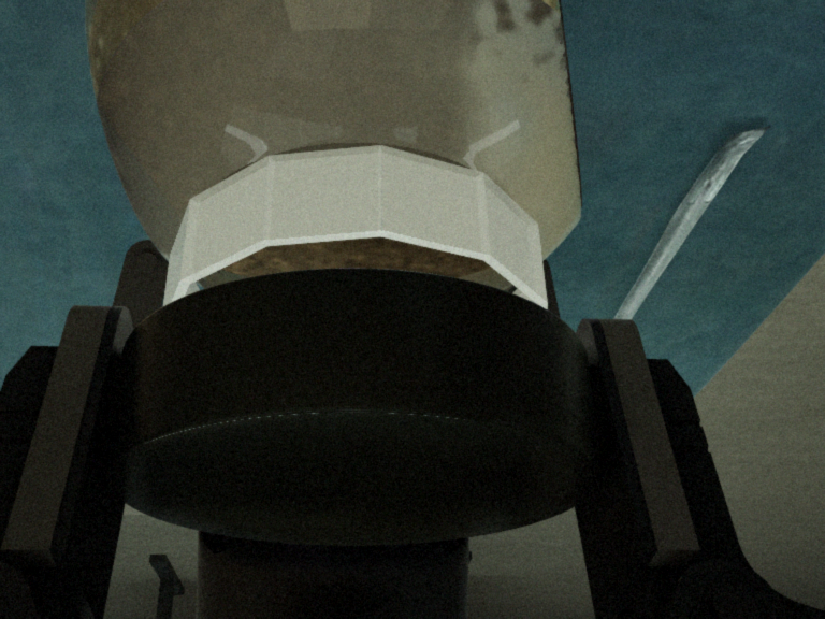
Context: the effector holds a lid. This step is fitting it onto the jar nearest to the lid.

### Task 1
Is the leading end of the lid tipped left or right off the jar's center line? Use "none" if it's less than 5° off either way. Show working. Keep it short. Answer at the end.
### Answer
Leading end at [358, 378]
10 mm back along its center line: [357, 445]
If it were straight, that would be at [358, 443]
The difference has a component of 1.0 px left
At about 7.25 px/mm, that's 1.0 / 7.25 = 0.1 mm
Its tail end leans asin(0.1 / 10) = 1° that way, so its leading end points right
=> none

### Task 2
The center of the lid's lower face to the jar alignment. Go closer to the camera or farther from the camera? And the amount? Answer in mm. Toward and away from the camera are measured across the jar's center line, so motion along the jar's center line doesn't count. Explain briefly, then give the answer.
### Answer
Leading end at [358, 378], jar at [358, 343]
Gap along the axis ≈ 7.6 mm
Pushed straight on, it lands at [357, 331]
Its miss has a component of 11.7 px closer to the camera
Scale that way ≈ 3.21 px/mm
Offset = 11.7 / 3.21 = 3.6 mm
=> Farther, 3.6 mm

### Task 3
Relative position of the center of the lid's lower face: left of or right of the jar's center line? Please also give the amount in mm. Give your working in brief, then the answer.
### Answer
Leading end at [358, 378], jar at [358, 343]
Gap along the axis ≈ 7.6 mm
Pushed straight on, it lands at [357, 331]
Its miss has a component of 0.2 px left
Scale that way ≈ 6.69 px/mm
Offset = 0.2 / 6.69 = 0.0 mm
=> 0.0 mm

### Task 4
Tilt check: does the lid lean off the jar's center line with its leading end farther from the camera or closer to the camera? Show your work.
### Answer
If it were straight, the lid would be seen about 64° from end-on
It's seen about 68° from end-on
Its tail end leans 68 - 64 = 4° farther from the camera, so its leading end points closer to the camera
=> Closer

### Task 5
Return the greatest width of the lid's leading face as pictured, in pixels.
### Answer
463 px

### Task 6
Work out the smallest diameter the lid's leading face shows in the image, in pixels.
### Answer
182 px

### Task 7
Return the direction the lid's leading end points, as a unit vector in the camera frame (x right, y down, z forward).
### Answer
[-0.02, -0.89, 0.45]

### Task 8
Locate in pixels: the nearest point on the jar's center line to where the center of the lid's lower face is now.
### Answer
[358, 389]
